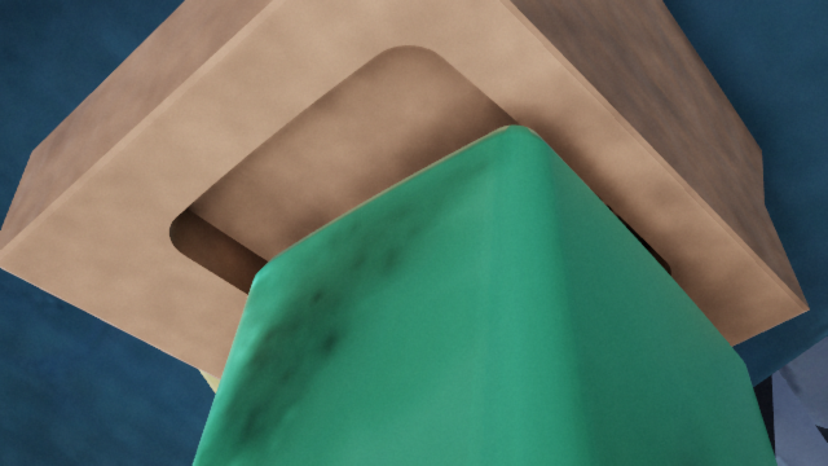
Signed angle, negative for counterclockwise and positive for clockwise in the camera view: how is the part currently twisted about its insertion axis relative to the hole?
3°

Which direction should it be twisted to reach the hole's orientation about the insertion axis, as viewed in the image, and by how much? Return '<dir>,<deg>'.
counterclockwise,3

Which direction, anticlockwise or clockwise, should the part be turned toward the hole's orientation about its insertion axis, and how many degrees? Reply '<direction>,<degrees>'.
anticlockwise,3

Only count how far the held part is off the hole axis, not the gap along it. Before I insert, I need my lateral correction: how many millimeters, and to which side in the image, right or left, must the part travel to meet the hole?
12.9 mm, left

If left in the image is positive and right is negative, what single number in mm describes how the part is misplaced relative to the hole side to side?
-12.9 mm

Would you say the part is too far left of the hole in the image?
No

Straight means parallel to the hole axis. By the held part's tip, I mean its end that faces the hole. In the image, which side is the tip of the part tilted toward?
Right

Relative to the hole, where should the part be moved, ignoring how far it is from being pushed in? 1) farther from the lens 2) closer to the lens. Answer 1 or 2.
2
